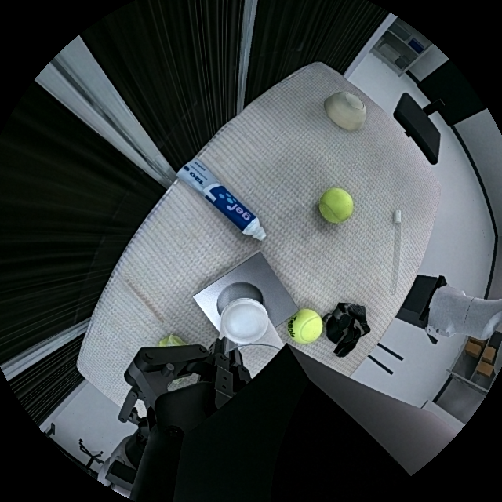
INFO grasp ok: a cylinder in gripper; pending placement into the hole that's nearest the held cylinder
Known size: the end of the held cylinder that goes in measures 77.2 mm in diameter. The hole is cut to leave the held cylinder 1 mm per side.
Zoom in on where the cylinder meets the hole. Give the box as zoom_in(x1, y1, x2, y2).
zoom_in(170, 250, 320, 400)
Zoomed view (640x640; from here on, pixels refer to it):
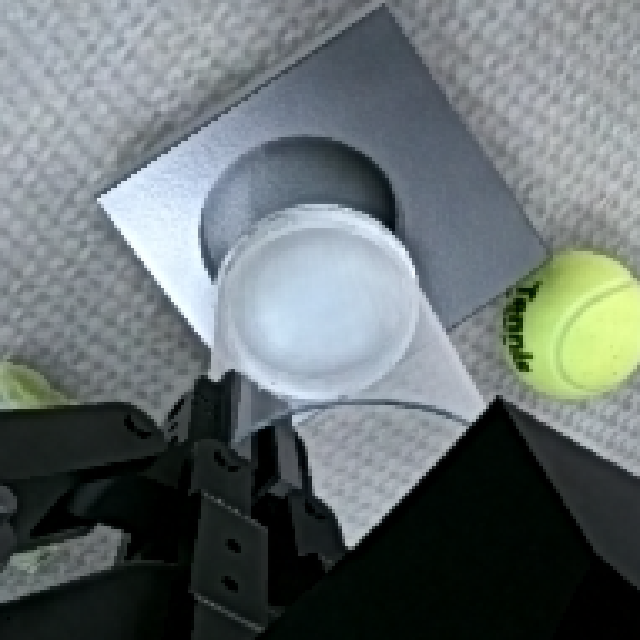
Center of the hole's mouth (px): [303, 237]
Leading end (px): [316, 300]
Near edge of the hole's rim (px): [286, 137]
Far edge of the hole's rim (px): [320, 330]
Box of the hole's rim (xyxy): [199, 136, 406, 331]
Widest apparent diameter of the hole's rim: 208 px
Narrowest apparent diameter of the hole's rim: 195 px
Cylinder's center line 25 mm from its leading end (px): [321, 327]
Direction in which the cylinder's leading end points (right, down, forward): [-0.10, -0.04, 0.99]
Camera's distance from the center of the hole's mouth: 31.3 cm
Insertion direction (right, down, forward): [-0.10, -0.02, 0.99]

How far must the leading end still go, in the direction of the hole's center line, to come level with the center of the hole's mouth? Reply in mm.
Hard to tell from this far: about 0 to 13 mm. A closer look would help.
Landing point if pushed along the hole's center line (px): [315, 292]
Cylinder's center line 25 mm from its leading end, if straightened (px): [321, 326]

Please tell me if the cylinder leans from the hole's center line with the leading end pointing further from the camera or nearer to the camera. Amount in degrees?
1.1 degrees nearer

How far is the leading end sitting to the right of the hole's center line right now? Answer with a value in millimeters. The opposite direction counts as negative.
1

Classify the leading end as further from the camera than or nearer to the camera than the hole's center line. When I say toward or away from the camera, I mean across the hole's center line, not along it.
Further

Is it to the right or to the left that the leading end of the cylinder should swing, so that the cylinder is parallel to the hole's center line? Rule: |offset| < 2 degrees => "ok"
ok

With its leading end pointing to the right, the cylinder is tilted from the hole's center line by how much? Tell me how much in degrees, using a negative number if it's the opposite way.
0.0
